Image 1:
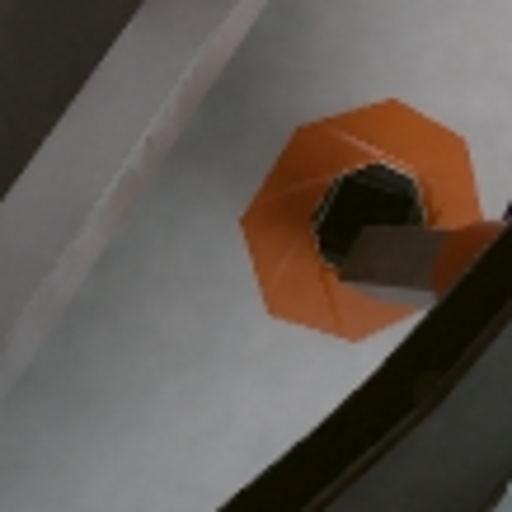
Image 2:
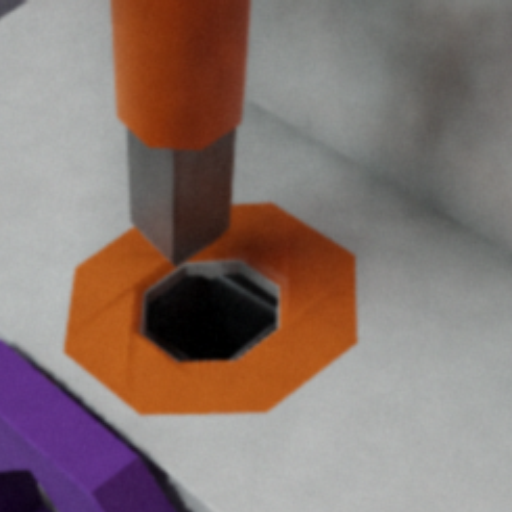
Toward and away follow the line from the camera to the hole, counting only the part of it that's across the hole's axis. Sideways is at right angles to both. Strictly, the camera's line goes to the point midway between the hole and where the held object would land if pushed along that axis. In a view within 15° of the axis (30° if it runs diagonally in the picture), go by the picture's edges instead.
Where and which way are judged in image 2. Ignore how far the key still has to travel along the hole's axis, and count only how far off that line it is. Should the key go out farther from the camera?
No
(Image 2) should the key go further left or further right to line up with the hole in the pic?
further right
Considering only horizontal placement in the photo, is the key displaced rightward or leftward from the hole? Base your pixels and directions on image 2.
It's displaced leftward.
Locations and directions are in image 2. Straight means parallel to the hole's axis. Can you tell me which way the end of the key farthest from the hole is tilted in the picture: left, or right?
Right
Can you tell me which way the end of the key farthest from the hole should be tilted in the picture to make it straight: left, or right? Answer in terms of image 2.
Left
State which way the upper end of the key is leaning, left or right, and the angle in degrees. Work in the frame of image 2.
Right, 5 degrees
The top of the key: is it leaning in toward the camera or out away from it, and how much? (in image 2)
In toward the camera, 10 degrees
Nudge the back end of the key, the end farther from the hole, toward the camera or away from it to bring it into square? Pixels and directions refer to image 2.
Away from it
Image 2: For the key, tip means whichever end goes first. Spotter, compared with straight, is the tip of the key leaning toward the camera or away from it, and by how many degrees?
Away from the camera, 10°
